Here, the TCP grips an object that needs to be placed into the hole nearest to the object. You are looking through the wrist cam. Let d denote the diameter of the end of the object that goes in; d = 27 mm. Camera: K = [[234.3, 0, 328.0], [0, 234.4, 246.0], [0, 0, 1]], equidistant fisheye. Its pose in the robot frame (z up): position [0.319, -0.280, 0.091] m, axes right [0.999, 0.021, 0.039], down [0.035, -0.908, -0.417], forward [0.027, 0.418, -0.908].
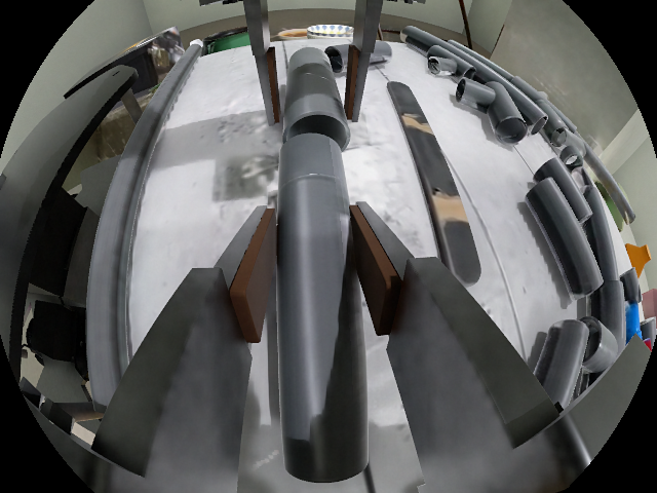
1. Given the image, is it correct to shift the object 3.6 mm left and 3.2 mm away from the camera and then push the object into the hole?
No. That move goes the wrong way. Move the object 3.6 mm right and 3.2 mm away from the camera. Then guide it straight in.

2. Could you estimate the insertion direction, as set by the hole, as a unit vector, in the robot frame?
[-0.12, 0.99, 0.02]

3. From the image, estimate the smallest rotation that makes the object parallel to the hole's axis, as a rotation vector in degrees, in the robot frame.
[-1, 0, 2]

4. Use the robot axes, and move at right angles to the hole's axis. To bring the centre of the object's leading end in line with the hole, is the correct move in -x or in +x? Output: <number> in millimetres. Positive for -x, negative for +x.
-3.7
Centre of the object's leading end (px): (310, 156)
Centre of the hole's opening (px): (316, 138)
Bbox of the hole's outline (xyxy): [286, 113, 346, 158]
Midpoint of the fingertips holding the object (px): (312, 225)
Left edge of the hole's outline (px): (286, 141)
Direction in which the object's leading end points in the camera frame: [-0.06, -0.92, 0.38]
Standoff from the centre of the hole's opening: 15.5 mm
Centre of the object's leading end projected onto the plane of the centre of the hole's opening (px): (308, 134)
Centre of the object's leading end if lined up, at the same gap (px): (318, 160)
